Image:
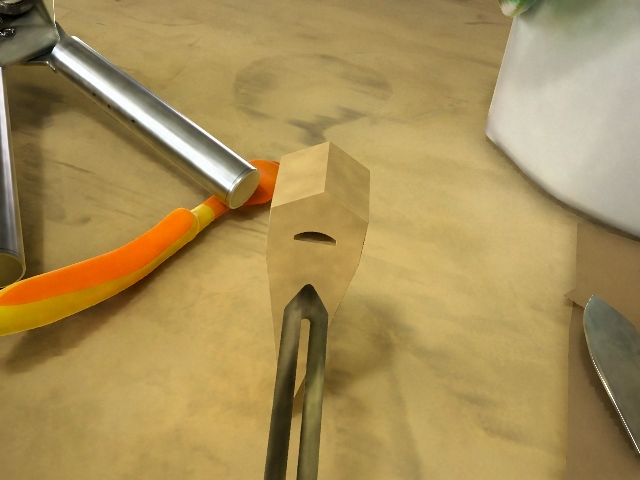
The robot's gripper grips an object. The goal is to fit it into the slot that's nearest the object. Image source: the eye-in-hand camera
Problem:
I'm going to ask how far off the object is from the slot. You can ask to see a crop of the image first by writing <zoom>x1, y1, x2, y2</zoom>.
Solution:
<zoom>250, 210, 460, 420</zoom>
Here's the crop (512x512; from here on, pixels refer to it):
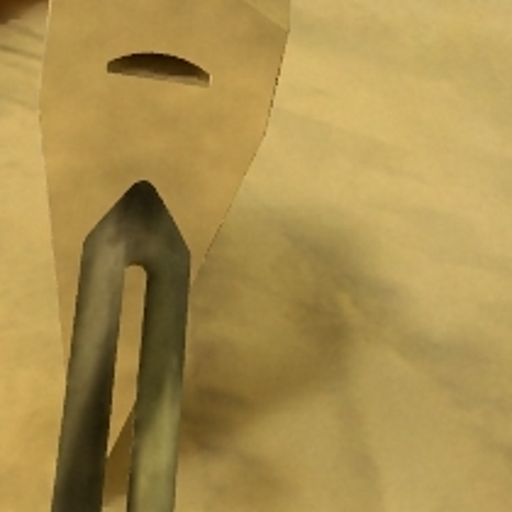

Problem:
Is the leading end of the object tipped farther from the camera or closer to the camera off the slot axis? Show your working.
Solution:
Leading end at (144, 182)
30 mm back along its center line: (110, 477)
If it were straight, that would be at (115, 429)
The difference has a component of 54.5 px farther from the camera
At about 8.46 px/mm, that's 54.5 / 8.46 = 6.4 mm
Its back end leans asin(6.4 / 30) = 12° that way, so its leading end points closer to the camera
Final answer: Closer

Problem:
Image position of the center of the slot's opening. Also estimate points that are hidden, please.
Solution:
(160, 67)

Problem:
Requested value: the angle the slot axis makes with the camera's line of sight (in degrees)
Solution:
37

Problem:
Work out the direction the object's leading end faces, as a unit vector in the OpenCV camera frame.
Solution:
[0.08, -0.75, 0.65]

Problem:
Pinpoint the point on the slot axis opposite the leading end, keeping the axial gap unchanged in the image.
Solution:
(147, 180)

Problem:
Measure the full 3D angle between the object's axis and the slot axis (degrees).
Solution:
12
